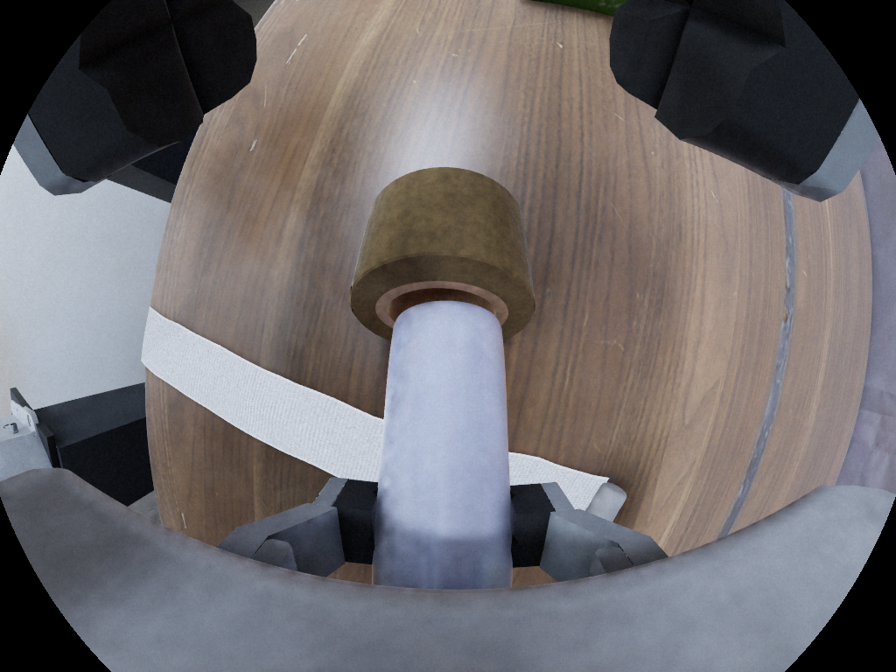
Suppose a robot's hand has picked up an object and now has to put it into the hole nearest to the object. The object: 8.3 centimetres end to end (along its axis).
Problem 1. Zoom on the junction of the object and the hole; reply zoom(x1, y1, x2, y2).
zoom(200, 140, 720, 660)
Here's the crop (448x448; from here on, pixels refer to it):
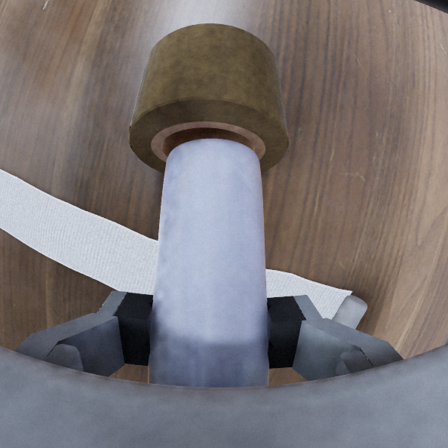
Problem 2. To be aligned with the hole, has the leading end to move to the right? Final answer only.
No
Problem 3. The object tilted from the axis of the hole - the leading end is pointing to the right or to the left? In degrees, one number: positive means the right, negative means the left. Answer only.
-0.6
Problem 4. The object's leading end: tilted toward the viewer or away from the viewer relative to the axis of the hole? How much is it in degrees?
Away, 6.0°
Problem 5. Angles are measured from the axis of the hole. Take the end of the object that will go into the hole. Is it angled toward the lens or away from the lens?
Away from the lens
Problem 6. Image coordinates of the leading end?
(213, 161)
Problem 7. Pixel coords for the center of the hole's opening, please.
(207, 150)
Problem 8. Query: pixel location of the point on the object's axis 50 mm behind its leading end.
(210, 297)
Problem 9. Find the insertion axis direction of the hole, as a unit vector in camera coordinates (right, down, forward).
[0.03, -0.90, 0.44]
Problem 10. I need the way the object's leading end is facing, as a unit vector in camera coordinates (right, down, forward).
[0.02, -0.85, 0.53]
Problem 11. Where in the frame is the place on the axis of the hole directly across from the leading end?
(207, 160)
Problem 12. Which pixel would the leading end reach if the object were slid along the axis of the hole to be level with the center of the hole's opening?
(213, 151)
